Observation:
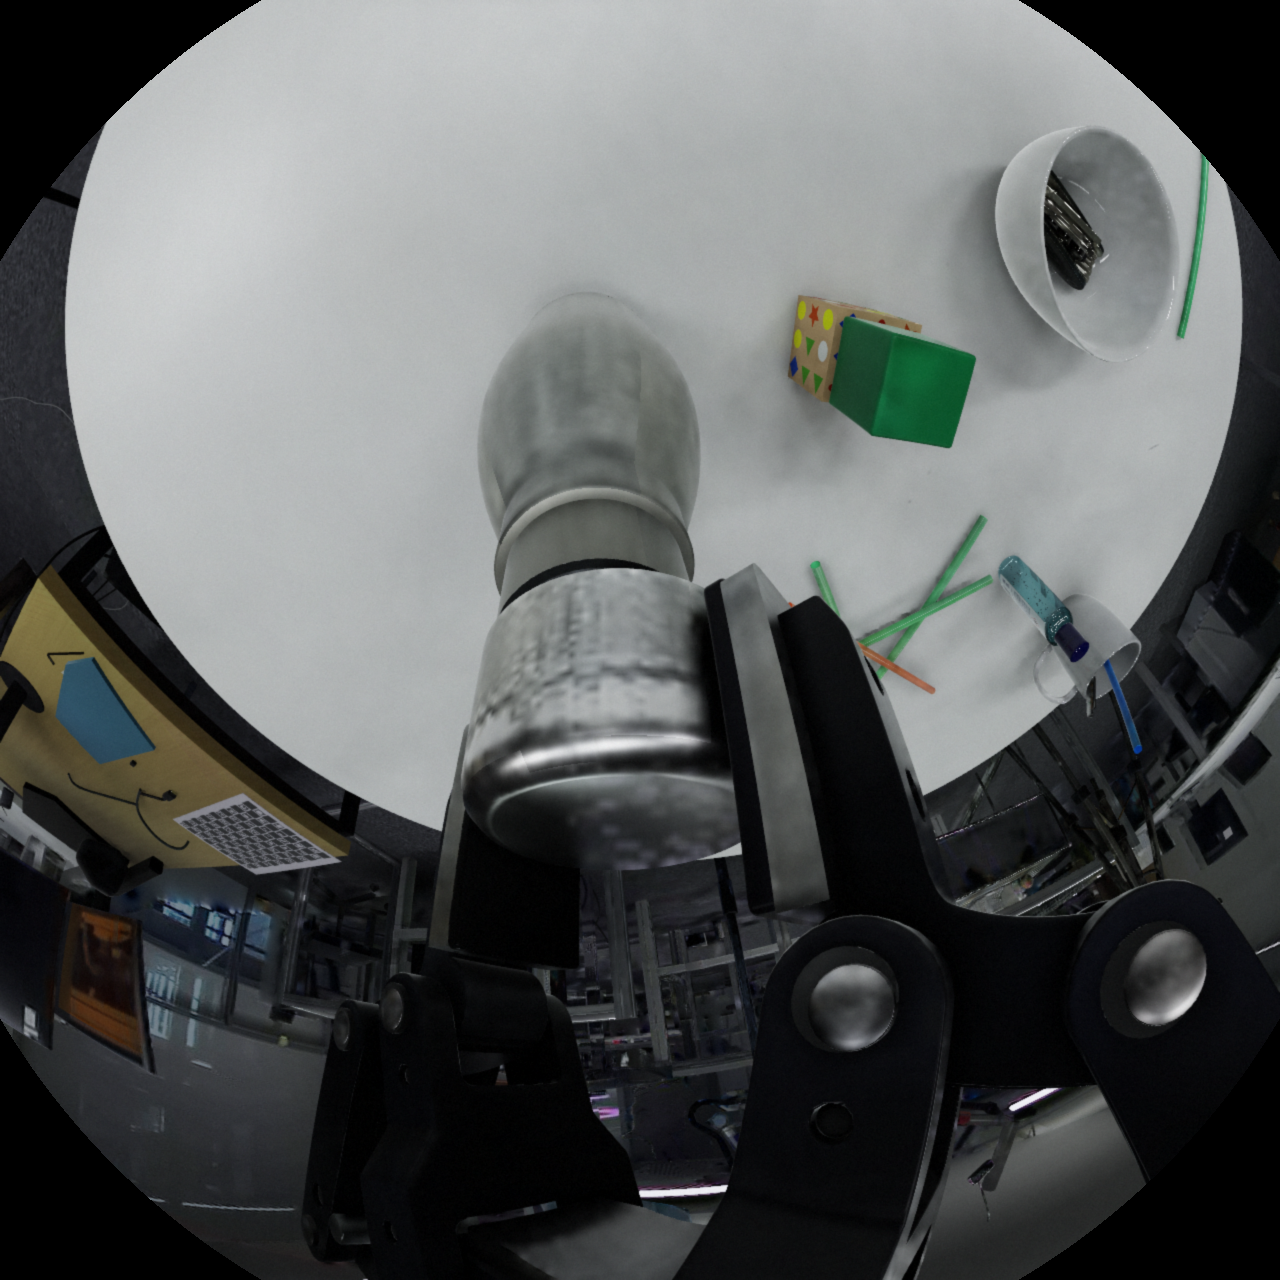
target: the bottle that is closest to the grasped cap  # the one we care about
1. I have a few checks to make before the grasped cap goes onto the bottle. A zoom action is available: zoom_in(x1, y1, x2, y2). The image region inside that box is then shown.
zoom_in(340, 450, 840, 950)
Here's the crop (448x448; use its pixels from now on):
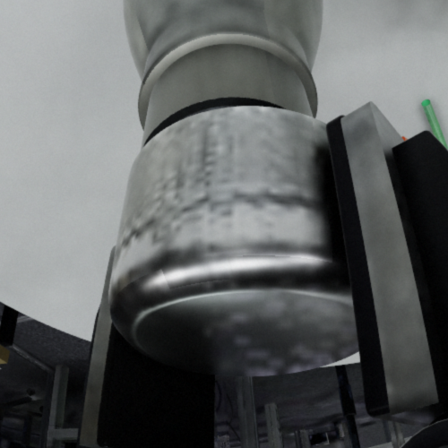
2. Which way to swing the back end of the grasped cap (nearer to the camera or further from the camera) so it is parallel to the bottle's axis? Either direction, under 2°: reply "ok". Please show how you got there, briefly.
If it were straight, the grasped cap would be seen about 45° from end-on
It's seen about 50° from end-on
Its back end leans 50 - 45 = 5° further from the camera, so its leading end points nearer to the camera
Final answer: Nearer
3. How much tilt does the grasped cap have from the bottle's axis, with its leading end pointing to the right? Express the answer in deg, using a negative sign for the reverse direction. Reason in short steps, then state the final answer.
Leading end at (248, 191)
20 mm back along its center line: (251, 301)
If it were straight, that would be at (259, 294)
The difference has a component of 8.4 px to the left
At about 7.25 px/mm, that's 8.4 / 7.25 = 1.2 mm
Its back end leans asin(1.2 / 20) = 3° that way, so its leading end points to the right
Final answer: +3
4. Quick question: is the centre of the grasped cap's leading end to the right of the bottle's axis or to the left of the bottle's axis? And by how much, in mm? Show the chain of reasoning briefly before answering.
Leading end at (248, 191), bottle at (232, 176)
Gap along the axis ≈ 3.7 mm
Pushed straight on, it lands at (246, 176)
Its miss has a component of 14.8 px to the right
Scale that way ≈ 5.86 px/mm
Offset = 14.8 / 5.86 = 2.5 mm
Final answer: Right, 2.5 mm
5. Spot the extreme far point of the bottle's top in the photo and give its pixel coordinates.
(238, 236)
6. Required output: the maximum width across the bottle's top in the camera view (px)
188 px
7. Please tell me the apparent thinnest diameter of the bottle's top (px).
139 px
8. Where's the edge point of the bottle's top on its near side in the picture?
(224, 96)
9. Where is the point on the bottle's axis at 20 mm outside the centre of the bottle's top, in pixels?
(238, 273)
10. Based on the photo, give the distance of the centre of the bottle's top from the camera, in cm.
7.8 cm
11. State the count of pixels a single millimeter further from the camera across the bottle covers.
4.3
